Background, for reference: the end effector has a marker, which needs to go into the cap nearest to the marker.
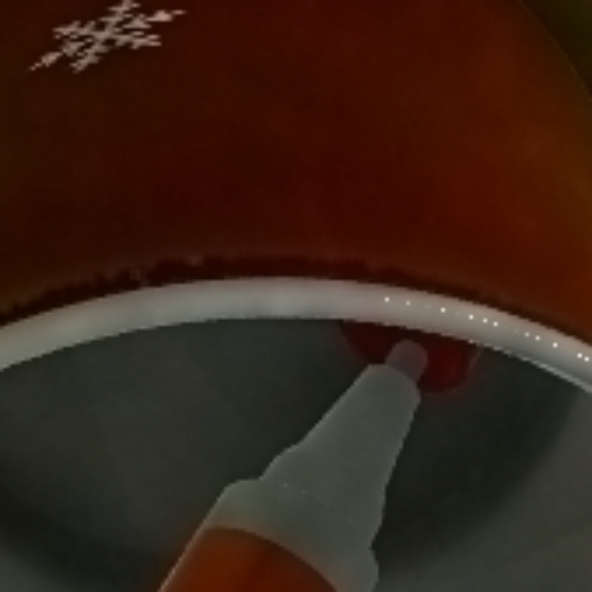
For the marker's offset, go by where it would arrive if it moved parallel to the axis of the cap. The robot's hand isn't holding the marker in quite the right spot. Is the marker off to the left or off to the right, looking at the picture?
It's off to the right.

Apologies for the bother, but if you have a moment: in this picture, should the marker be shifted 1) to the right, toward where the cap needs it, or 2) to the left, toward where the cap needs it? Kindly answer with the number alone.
2

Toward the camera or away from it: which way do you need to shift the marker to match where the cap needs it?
Away

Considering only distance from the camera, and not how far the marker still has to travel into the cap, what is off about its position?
It is too close to the camera

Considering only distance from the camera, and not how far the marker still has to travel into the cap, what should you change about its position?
Move it farther from the camera

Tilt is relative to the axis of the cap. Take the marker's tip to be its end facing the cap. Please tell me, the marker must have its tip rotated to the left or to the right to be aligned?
To the right.

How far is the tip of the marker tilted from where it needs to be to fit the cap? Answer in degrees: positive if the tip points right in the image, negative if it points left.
-1.9°
